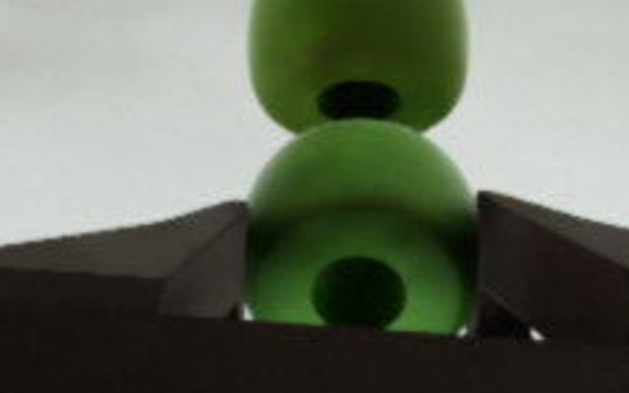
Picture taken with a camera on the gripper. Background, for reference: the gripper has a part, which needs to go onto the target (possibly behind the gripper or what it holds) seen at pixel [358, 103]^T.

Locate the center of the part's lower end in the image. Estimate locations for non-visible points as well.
(361, 204)
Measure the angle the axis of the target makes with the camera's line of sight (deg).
59.4 degrees
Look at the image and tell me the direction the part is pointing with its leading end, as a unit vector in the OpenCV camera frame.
[0.07, -0.52, 0.85]
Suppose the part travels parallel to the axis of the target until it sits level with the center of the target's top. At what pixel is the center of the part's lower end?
(360, 102)
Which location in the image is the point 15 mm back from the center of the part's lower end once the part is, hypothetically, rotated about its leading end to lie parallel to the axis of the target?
(363, 318)
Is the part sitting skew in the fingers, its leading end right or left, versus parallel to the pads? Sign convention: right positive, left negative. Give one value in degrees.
0.6
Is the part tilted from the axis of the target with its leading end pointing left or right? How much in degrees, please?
Right, 1.5 degrees
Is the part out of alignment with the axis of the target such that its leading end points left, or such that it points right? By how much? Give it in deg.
Right, 1.5 degrees
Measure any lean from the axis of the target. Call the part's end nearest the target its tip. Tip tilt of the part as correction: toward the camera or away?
As correction, the tip should be tilted 29.5° toward the camera.
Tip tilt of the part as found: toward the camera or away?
As found, the tip is tilted 29.5° away from the camera.
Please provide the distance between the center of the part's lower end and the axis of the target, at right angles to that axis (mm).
0.3 mm
